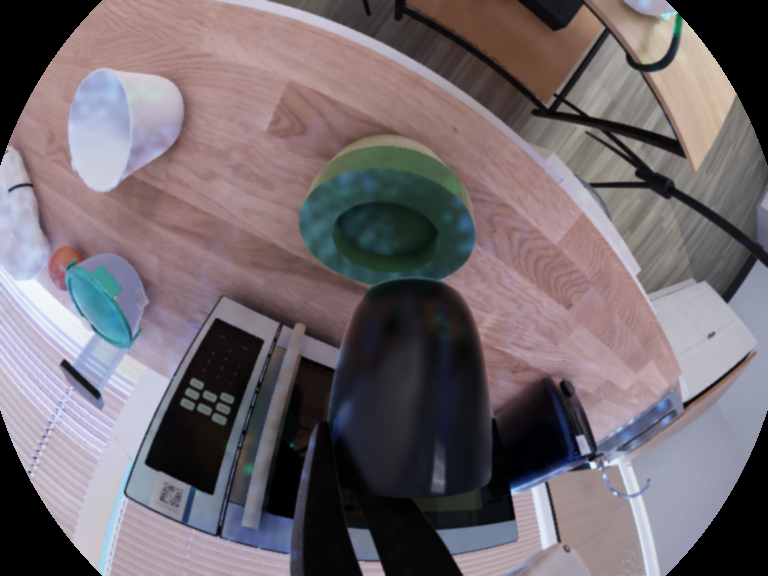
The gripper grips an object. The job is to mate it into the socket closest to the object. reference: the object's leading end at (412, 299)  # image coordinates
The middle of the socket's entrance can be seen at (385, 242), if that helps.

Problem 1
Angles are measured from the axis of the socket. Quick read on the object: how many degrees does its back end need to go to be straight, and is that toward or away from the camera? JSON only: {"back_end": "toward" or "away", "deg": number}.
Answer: {"back_end": "toward", "deg": 3.0}
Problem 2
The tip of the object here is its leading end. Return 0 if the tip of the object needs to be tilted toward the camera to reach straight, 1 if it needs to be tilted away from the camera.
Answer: 1
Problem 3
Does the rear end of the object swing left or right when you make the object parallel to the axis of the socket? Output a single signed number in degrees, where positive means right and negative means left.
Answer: -3.2
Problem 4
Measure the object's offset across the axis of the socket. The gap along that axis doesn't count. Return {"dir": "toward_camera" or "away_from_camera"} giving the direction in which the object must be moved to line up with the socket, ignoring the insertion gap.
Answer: {"dir": "toward_camera"}
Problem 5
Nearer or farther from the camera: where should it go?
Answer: nearer
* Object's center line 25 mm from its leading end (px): (412, 340)
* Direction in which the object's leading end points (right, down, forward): [0.06, -0.89, 0.46]
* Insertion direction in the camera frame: [0.11, -0.86, 0.50]
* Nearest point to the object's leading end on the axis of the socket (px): (378, 293)
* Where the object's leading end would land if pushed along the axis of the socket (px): (416, 248)
